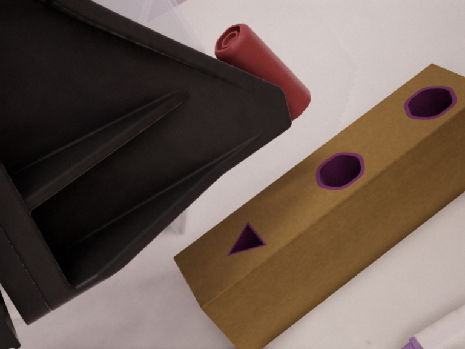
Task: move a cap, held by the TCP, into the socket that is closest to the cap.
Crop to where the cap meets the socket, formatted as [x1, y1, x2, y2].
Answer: [170, 0, 420, 250]
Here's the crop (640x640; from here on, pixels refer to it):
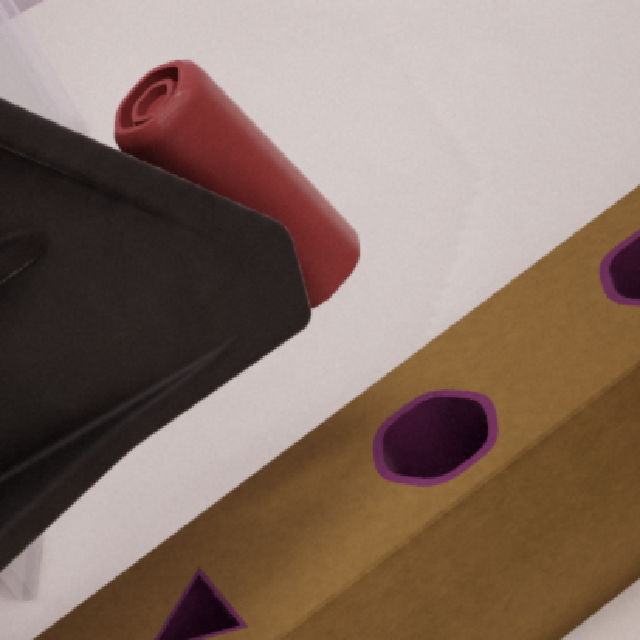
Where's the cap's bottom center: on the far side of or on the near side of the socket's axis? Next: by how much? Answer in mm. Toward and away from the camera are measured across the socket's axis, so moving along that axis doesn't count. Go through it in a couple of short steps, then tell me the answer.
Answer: Bottom at (317, 271), socket at (434, 436)
Gap along the axis ≈ 29.2 mm
Pushed straight in, it lands at (403, 438)
Its miss has a component of 11.4 px to the far side
Scale that way ≈ 5.18 px/mm
Offset = 11.4 / 5.18 = 2.2 mm
=> 2.2 mm to the far side
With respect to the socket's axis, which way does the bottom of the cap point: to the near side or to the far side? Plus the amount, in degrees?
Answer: 1° to the far side
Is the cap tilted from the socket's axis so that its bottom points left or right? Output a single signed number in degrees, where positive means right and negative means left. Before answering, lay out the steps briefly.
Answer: Bottom at (317, 271)
30 mm back along its center line: (152, 100)
If it were straight, that would be at (209, 57)
The difference has a component of 70.0 px left
At about 9.64 px/mm, that's 70.0 / 9.64 = 7.3 mm
Its top leans asin(7.3 / 30) = 14° that way, so its bottom points right
=> 14
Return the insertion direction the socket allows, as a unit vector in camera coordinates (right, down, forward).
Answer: [0.44, 0.67, 0.60]
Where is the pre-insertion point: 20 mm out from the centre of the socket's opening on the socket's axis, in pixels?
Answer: (379, 323)
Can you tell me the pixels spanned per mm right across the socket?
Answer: 8.0
